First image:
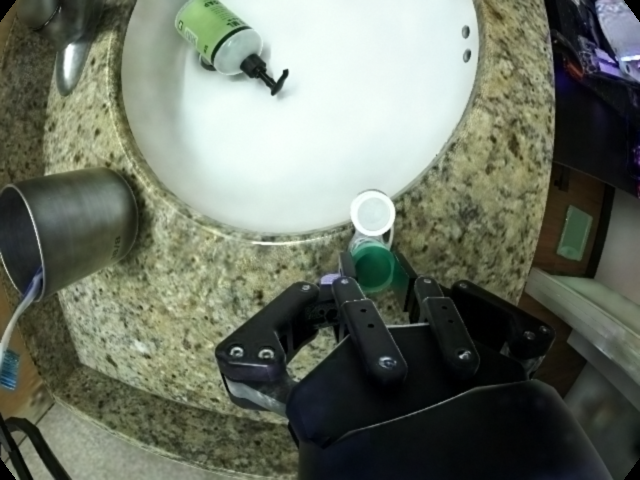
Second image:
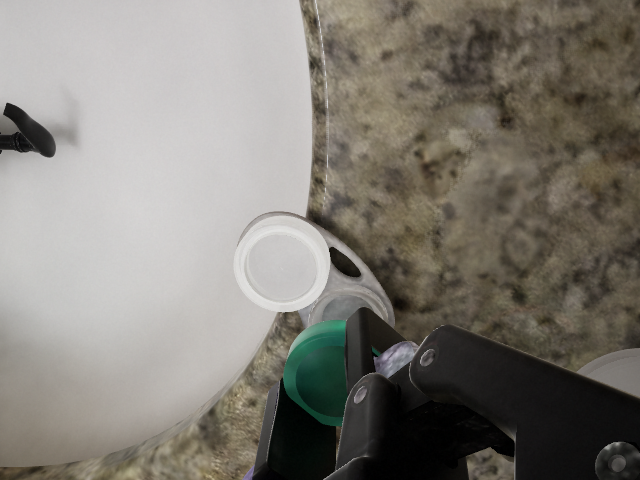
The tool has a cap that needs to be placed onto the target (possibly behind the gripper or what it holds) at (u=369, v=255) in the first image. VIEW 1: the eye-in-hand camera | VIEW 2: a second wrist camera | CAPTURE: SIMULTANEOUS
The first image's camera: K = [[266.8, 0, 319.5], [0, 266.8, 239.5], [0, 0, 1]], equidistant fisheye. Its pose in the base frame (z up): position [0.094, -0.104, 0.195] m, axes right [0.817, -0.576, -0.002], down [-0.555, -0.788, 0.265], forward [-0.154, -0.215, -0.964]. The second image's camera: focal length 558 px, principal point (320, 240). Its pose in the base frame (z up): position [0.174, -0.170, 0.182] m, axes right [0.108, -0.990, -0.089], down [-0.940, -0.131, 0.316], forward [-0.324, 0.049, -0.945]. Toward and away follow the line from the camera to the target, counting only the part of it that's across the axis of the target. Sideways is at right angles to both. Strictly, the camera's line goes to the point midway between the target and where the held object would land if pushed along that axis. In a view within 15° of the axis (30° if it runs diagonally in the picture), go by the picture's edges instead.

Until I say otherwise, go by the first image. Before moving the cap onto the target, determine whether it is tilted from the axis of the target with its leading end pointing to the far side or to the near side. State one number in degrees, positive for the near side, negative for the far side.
0
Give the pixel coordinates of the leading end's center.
(370, 265)
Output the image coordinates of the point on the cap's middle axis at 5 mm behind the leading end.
(371, 268)
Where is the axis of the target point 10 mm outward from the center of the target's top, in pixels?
(371, 260)
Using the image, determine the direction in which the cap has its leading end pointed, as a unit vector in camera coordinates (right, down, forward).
[0.01, -0.26, 0.96]
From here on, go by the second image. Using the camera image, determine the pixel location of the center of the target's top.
(348, 328)
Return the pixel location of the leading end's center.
(338, 365)
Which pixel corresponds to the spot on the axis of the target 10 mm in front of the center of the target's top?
(346, 343)
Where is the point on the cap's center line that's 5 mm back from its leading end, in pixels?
(337, 374)
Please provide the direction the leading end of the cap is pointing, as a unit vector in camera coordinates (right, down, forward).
[0.09, -0.32, 0.94]
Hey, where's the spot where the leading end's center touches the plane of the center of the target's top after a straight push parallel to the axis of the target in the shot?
(341, 333)
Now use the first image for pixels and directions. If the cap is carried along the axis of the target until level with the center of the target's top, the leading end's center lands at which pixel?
(365, 255)
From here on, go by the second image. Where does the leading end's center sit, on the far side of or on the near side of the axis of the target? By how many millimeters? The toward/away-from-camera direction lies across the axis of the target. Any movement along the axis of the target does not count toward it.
Far side, 2.0 mm
